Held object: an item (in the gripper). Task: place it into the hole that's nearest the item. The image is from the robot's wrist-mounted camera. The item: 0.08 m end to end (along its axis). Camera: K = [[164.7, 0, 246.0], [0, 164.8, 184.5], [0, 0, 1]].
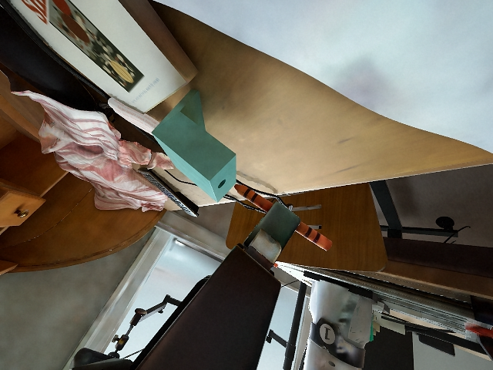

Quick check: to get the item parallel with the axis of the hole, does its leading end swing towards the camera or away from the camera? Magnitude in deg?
1° away

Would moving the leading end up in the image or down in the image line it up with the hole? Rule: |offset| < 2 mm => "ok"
down

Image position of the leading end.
[234, 185]

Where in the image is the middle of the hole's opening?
[222, 183]

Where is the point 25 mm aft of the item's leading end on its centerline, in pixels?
[262, 203]

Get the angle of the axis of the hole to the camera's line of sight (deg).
72

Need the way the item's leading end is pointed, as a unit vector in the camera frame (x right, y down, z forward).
[-0.83, -0.53, 0.16]

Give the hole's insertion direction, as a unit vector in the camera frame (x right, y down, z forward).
[-0.77, -0.61, 0.19]

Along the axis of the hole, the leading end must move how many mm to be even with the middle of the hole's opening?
8.9 mm

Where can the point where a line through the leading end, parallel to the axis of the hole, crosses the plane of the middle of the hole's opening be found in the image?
[226, 178]

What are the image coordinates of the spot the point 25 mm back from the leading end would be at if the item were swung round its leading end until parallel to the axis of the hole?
[260, 205]
